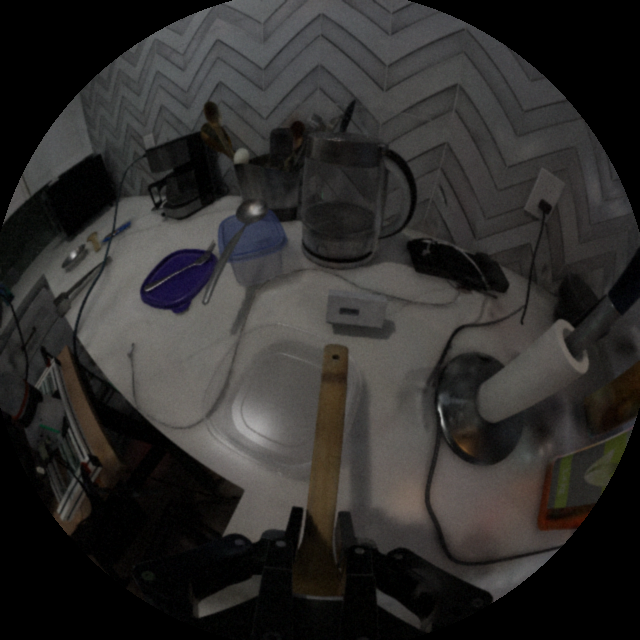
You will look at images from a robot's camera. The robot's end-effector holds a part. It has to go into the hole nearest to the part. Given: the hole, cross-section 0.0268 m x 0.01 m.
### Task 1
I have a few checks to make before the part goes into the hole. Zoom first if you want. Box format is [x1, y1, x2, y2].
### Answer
[260, 280, 420, 440]
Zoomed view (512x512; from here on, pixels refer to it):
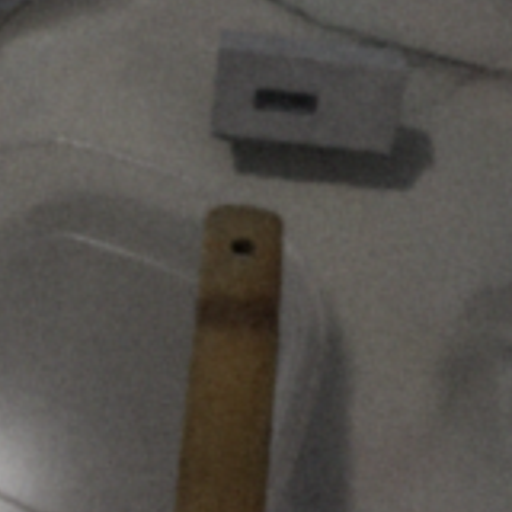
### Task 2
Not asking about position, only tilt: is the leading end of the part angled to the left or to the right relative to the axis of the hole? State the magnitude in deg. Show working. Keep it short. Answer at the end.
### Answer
Leading end at [244, 211]
50 mm back along its center line: [234, 338]
If it were straight, that would be at [236, 313]
The difference has a component of 1.9 px to the left
At about 3.64 px/mm, that's 1.9 / 3.64 = 0.5 mm
Its tail end leans asin(0.5 / 50) = 1° that way, so its leading end points to the right
Answer: 1° right
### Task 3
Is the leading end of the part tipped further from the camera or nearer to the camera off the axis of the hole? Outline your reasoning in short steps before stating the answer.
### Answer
Leading end at [244, 211]
50 mm back along its center line: [234, 338]
If it were straight, that would be at [236, 313]
The difference has a component of 27.9 px further from the camera
At about 2.64 px/mm, that's 27.9 / 2.64 = 10.6 mm
Its tail end leans asin(10.6 / 50) = 12° that way, so its leading end points nearer to the camera
Answer: Nearer
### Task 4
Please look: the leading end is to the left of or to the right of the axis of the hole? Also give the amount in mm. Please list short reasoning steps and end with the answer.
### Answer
Leading end at [244, 211], hole at [285, 102]
Gap along the axis ≈ 82.1 mm
Pushed straight in, it lands at [252, 103]
Its miss has a component of 32.9 px to the left
Scale that way ≈ 2.36 px/mm
Offset = 32.9 / 2.36 = 13.9 mm
Answer: 13.9 mm left
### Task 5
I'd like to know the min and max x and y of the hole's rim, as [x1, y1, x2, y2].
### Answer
[253, 87, 318, 116]
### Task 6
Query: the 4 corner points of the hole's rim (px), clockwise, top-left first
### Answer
[255, 87], [318, 95], [315, 116], [253, 109]
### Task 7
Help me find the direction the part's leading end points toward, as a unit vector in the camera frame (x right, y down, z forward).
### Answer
[0.11, -0.64, 0.76]
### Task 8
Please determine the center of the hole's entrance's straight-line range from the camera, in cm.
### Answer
31.0 cm
